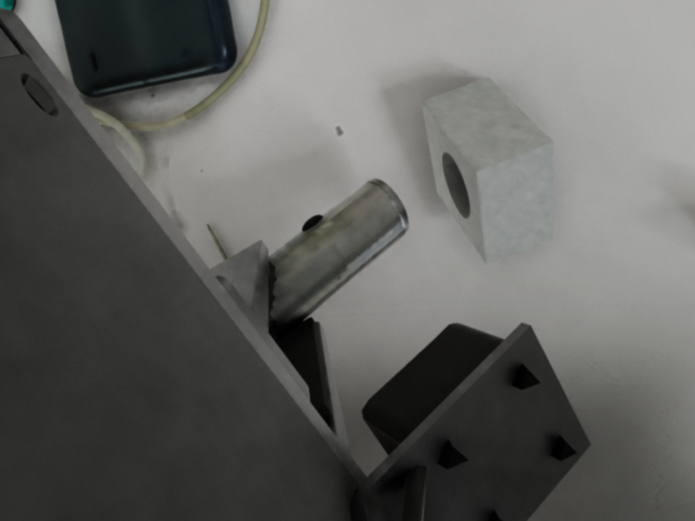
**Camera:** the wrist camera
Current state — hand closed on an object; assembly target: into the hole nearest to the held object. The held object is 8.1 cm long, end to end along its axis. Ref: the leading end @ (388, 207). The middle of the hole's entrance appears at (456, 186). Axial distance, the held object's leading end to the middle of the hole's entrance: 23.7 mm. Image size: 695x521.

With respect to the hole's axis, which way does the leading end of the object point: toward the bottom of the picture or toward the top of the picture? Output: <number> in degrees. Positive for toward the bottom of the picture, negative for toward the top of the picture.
-14
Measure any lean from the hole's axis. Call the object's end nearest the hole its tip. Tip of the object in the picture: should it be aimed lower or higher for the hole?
lower
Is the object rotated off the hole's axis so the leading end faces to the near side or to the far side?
Far side
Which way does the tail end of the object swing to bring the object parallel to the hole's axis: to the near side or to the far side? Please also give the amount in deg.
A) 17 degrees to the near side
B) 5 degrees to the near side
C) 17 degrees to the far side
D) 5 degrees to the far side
C
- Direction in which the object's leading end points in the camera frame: [0.72, -0.58, 0.38]
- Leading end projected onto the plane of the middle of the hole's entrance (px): (454, 181)
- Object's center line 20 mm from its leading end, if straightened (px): (332, 229)
